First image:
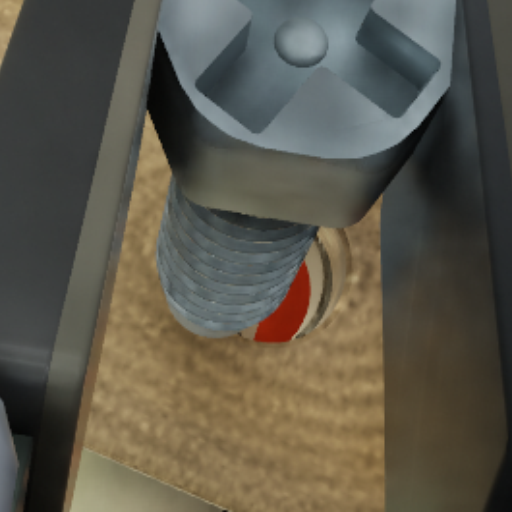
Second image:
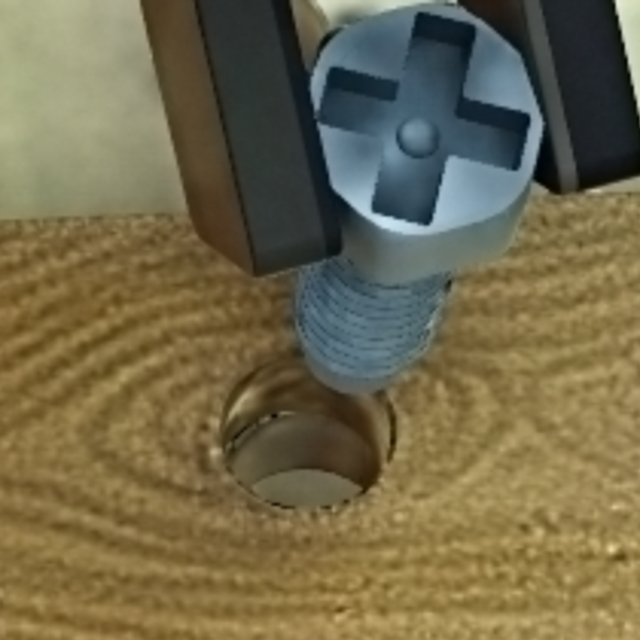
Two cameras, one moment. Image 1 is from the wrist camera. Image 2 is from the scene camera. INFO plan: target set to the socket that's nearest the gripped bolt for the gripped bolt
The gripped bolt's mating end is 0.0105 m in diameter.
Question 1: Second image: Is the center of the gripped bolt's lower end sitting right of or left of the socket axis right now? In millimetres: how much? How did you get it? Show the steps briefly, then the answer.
Bottom at [355, 345], socket at [305, 428]
Gap along the axis ≈ 4.6 mm
Pushed straight in, it lands at [351, 373]
Its miss has a component of 40.0 px right
Scale that way ≈ 12.92 px/mm
Offset = 40.0 / 12.92 = 3.1 mm
Answer: right, 3.1 mm
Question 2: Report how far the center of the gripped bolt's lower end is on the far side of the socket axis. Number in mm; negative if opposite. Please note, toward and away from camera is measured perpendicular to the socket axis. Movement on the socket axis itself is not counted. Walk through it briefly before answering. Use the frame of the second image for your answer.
Bottom at [355, 345], socket at [305, 428]
Gap along the axis ≈ 4.6 mm
Pushed straight in, it lands at [351, 373]
Its miss has a component of 60.2 px farther from the camera
Scale that way ≈ 11.47 px/mm
Offset = 60.2 / 11.47 = 5.2 mm
Answer: 5.2
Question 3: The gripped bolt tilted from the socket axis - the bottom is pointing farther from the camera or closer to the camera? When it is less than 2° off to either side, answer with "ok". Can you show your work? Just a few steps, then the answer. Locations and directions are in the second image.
If it were straight, the gripped bolt would be seen about 28° from end-on
It's seen about 19° from end-on
Its tail end leans 28 - 19 = 9° closer to the camera, so its bottom points farther from the camera
Answer: farther
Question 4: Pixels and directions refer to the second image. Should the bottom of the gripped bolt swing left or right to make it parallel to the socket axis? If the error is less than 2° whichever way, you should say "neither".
right
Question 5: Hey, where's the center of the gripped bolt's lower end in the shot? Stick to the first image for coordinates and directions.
[214, 290]
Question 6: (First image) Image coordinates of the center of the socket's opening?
[272, 264]
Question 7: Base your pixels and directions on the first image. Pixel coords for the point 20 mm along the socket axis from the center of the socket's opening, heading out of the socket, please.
[298, 228]
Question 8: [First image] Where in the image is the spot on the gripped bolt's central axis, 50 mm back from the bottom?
[306, 28]
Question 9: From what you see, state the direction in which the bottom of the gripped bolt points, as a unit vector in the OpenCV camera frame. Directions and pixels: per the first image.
[-0.15, 0.52, 0.84]
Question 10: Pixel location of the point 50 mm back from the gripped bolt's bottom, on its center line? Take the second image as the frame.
[420, 128]
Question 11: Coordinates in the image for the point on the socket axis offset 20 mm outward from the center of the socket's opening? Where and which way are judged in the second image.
[318, 306]
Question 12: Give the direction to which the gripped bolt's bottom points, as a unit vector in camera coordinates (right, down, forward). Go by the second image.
[-0.06, 0.24, 0.97]
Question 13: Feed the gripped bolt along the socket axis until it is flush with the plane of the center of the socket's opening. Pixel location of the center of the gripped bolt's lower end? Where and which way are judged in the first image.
[210, 296]
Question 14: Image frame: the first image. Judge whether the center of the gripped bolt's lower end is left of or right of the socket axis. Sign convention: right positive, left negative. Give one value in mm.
-5.4
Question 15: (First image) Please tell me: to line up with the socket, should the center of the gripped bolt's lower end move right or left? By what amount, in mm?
right, 5.4 mm
